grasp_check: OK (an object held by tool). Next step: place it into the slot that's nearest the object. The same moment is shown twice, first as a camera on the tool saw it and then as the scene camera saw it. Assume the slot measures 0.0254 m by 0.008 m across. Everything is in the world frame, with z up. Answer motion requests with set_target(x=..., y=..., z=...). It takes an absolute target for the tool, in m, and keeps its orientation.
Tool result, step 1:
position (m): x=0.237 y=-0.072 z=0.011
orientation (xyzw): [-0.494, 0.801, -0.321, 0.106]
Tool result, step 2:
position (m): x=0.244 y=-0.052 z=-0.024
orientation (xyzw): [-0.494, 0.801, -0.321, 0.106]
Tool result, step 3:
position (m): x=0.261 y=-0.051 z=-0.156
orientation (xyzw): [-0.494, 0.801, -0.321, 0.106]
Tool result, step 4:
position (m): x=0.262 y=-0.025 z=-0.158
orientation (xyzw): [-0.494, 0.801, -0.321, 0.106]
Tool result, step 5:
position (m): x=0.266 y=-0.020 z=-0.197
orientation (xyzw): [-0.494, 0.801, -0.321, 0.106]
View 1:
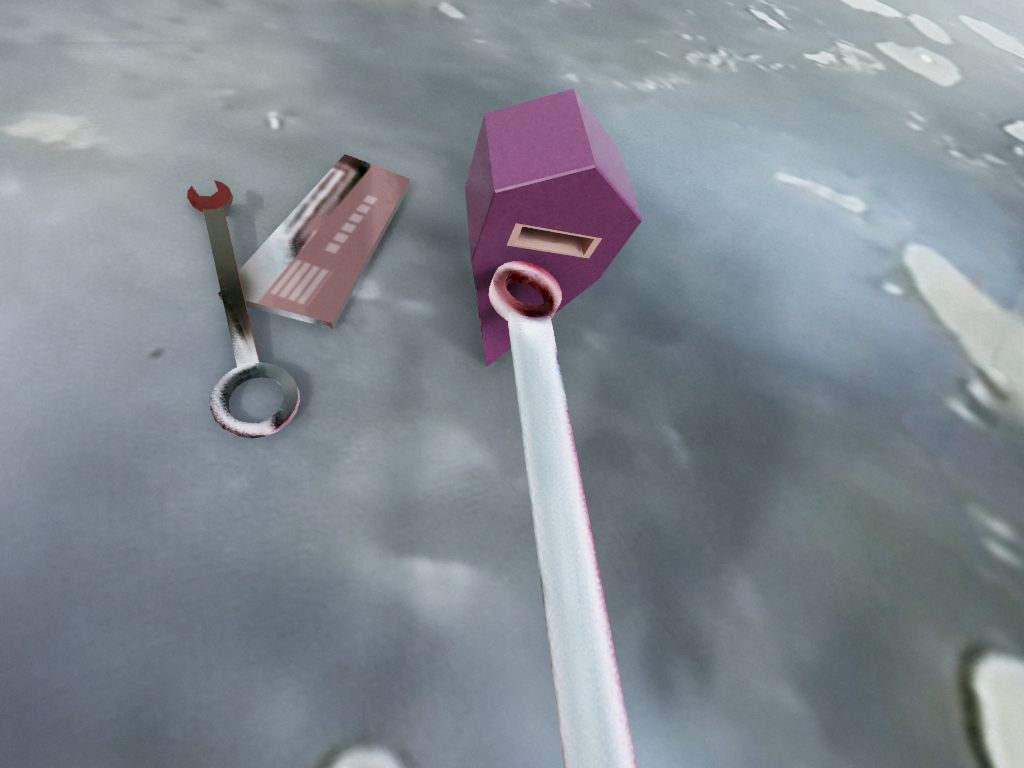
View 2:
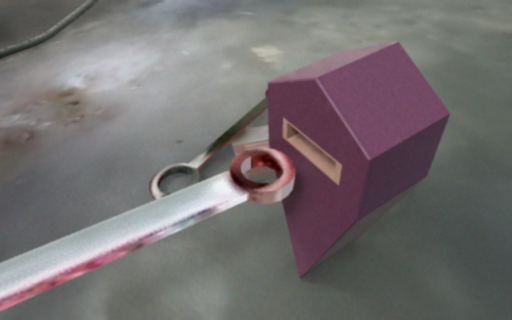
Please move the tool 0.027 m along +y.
set_target(x=0.266, y=0.007, z=-0.197)

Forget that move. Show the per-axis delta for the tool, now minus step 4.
x=0.004 y=0.005 z=-0.039

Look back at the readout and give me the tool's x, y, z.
x=0.266 y=-0.020 z=-0.197
